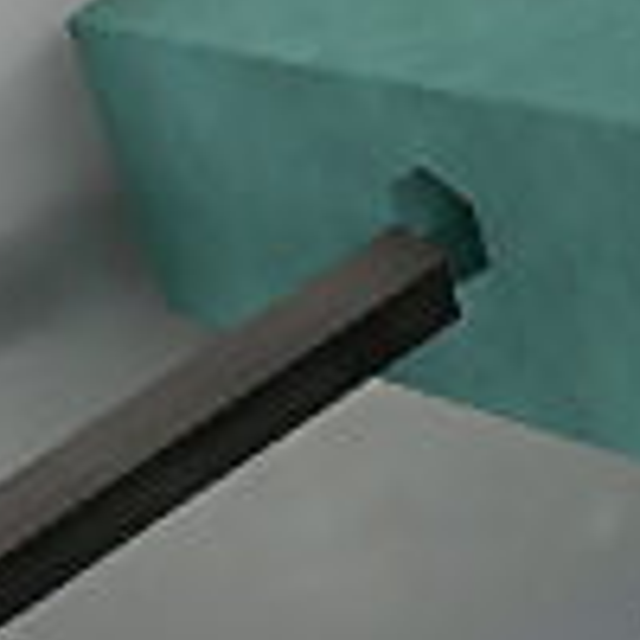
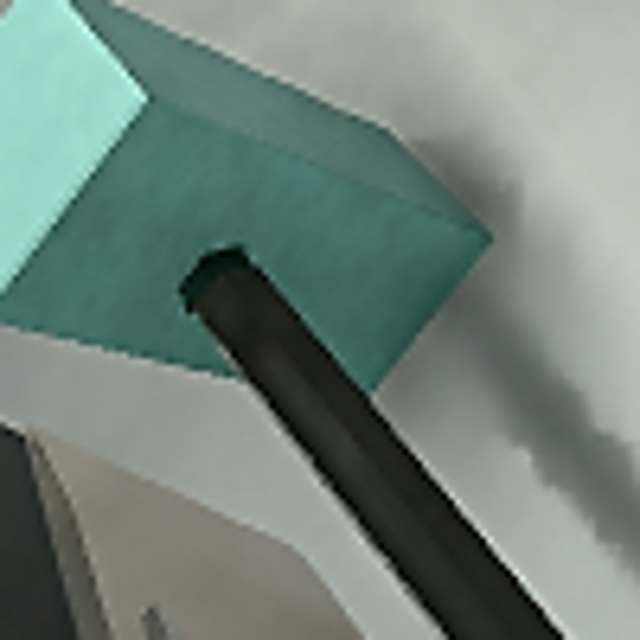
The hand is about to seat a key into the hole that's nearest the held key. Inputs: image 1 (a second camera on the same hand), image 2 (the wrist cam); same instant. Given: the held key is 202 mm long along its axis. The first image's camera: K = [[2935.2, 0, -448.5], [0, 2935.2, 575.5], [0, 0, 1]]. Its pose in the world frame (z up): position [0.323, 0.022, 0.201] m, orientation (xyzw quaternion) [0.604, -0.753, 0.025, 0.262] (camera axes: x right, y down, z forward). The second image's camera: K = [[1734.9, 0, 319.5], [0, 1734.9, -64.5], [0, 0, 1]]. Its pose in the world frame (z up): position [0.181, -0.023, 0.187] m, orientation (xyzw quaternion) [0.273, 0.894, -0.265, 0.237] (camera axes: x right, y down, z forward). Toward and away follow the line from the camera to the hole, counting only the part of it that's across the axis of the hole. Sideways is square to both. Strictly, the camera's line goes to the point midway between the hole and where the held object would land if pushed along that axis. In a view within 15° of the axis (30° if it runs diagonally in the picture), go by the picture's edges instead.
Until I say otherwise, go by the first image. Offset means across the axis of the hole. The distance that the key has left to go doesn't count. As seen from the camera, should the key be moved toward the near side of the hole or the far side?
far
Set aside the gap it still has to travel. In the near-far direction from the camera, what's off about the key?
It's too near the camera.
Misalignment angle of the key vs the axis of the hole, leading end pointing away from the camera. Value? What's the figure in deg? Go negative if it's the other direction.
0.5
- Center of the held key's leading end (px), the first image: (415, 278)
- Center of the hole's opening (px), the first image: (439, 226)
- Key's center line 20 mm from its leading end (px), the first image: (193, 426)
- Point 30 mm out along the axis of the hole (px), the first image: (105, 444)
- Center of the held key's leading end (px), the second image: (230, 297)
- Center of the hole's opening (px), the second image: (216, 279)
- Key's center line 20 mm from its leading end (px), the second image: (338, 432)
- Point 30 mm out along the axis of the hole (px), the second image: (379, 481)
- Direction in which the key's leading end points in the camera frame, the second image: [-0.55, -0.50, 0.67]
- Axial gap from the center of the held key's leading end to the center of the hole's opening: 4.8 mm
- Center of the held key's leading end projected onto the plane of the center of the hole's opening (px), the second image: (206, 268)
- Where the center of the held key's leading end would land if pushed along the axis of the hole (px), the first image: (467, 243)
